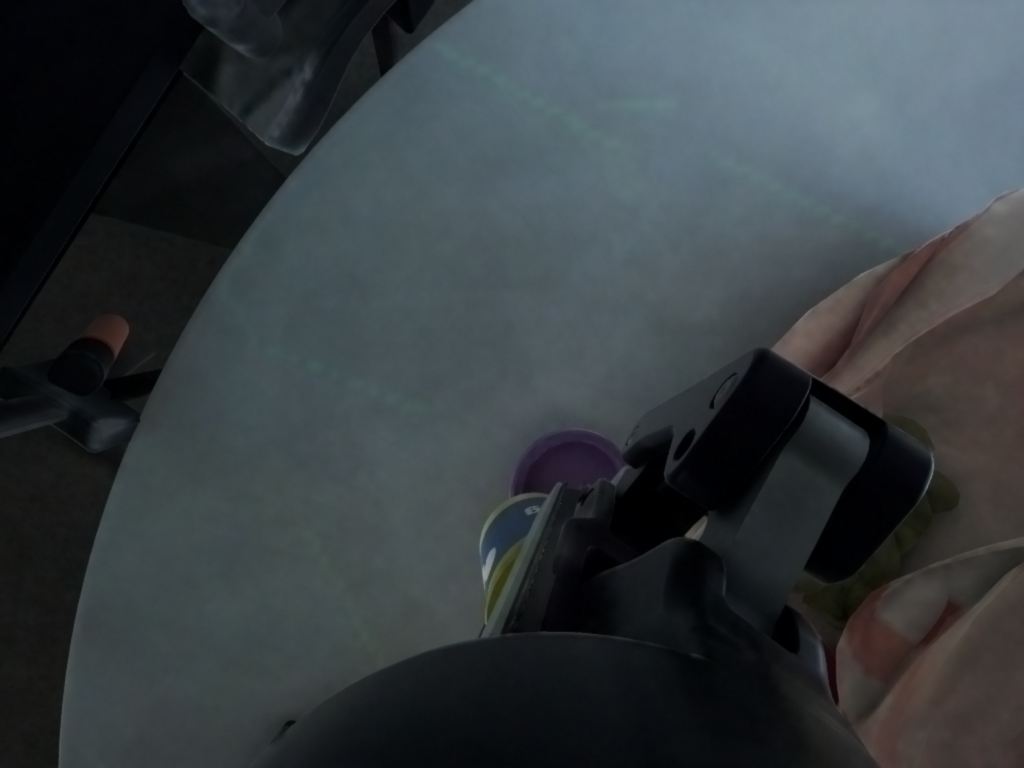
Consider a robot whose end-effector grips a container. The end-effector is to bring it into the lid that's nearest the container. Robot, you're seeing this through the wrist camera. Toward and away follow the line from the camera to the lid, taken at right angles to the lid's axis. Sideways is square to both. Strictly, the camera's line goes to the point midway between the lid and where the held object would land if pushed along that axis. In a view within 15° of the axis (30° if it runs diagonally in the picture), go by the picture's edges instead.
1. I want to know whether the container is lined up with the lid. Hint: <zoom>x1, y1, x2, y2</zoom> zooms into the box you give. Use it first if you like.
<zoom>380, 320, 770, 710</zoom>
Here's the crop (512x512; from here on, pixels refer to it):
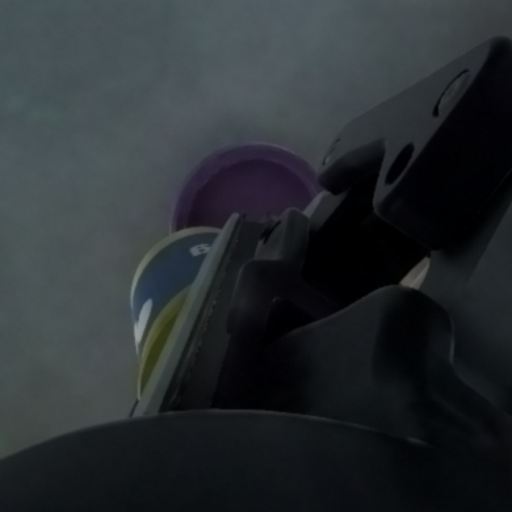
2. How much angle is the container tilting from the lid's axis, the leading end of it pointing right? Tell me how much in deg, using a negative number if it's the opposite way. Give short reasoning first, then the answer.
Leading end at (197, 291)
10 mm back along its center line: (205, 307)
If it were straight, that would be at (204, 307)
The difference has a component of 0.6 px right
At about 3.83 px/mm, that's 0.6 / 3.83 = 0.2 mm
Its back end leans asin(0.2 / 10) = 1° that way, so its leading end points left
Answer: -1
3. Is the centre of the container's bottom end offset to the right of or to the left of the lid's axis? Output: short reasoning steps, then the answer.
Leading end at (197, 291), lid at (255, 229)
Gap along the axis ≈ 16.4 mm
Pushed straight in, it lands at (187, 268)
Its miss has a component of 78.5 px left
Scale that way ≈ 3.33 px/mm
Offset = 78.5 / 3.33 = 23.6 mm
Answer: Left
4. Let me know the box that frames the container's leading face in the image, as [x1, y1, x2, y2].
[130, 225, 262, 356]
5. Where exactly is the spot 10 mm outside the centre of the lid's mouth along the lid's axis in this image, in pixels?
(264, 241)
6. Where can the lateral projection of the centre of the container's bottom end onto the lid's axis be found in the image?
(270, 248)
